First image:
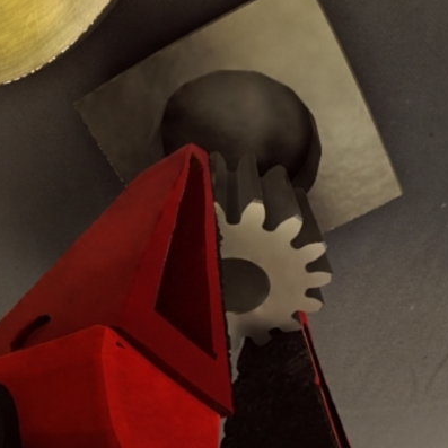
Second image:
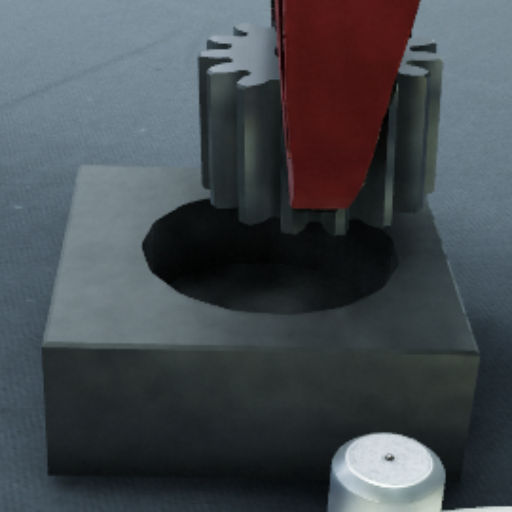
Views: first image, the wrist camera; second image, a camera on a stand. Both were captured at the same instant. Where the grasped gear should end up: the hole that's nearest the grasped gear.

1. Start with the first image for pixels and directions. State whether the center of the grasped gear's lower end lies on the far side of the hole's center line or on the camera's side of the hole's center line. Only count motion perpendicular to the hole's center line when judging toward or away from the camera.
Far side
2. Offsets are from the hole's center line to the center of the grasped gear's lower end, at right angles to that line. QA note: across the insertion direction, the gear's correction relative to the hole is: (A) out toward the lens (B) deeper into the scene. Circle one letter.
A
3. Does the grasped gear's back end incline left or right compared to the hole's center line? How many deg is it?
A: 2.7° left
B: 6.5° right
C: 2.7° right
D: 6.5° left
C
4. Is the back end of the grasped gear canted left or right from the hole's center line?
Right
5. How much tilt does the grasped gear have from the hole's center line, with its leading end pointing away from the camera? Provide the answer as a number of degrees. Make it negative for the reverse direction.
1.3
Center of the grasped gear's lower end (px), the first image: x=230, y=224
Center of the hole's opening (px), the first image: x=234, y=156
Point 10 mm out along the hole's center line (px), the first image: x=232, y=172
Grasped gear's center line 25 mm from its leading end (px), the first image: x=231, y=285
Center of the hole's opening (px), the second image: x=270, y=248
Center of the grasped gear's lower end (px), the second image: x=317, y=185
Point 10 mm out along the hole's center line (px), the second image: x=273, y=196
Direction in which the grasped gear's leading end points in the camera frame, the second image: [0.02, 0.86, 0.51]
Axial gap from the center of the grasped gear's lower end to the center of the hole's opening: 5 mm
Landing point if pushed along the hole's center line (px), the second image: x=315, y=211
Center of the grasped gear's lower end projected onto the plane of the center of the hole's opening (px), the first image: x=231, y=214
